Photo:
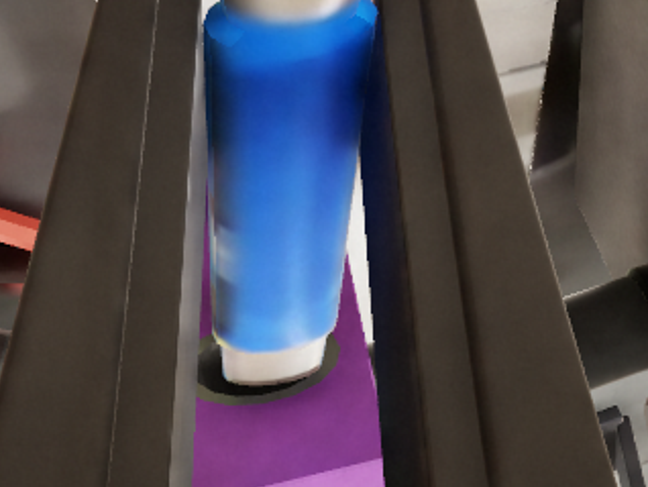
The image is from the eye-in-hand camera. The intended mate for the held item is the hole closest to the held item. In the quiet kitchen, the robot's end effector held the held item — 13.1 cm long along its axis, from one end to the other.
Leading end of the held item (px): (272, 369)
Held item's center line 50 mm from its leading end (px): (280, 245)
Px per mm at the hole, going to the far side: 6.5
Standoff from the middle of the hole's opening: 2.3 mm
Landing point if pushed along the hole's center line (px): (274, 376)
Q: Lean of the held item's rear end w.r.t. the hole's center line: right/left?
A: Right
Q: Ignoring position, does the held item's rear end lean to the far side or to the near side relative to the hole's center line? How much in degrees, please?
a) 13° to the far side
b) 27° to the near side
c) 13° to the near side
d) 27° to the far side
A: c
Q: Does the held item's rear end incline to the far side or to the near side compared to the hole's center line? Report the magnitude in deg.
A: Near side, 13°
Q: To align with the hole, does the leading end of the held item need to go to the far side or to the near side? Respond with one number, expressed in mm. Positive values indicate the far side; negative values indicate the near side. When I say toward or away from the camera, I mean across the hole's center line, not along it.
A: +3.1
